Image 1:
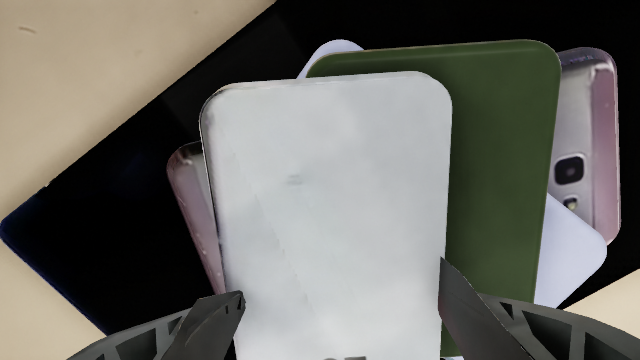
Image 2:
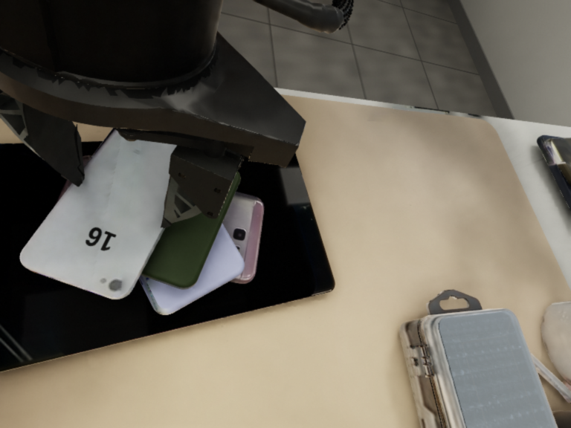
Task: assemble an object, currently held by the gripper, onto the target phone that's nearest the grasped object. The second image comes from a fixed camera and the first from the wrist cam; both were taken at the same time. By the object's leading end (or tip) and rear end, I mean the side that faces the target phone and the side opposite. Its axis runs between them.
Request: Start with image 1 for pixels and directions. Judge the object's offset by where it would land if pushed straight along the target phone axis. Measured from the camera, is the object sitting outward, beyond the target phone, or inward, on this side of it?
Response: Outward
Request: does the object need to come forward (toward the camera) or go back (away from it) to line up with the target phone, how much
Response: forward, 5.6 mm
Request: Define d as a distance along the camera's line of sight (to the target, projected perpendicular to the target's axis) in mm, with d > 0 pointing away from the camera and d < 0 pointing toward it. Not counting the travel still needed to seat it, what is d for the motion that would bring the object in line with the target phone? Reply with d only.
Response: -5.6
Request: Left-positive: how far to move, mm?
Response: -30.2 mm
